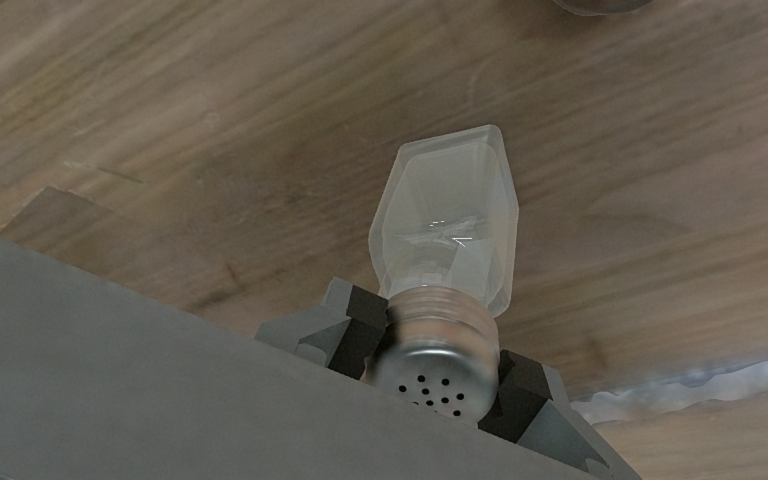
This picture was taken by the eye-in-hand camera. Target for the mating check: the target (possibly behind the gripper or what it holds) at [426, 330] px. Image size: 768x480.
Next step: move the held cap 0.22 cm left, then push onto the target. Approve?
Not yet. Tilt the held cap's back end 5° left, pivoting on its leading end. Then make that move, and guide it straight on.
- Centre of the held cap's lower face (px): (433, 337)
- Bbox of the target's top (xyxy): [370, 283, 484, 373]
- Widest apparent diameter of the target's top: 116 px
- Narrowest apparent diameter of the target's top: 88 px
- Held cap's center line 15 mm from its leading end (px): (431, 379)
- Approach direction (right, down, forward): [0.20, -0.51, 0.84]
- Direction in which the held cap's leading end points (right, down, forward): [0.11, -0.52, 0.85]
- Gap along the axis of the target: 0.20 cm
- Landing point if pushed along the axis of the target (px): (434, 332)
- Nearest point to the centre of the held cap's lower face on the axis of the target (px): (425, 335)
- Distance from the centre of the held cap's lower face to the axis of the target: 0.22 cm
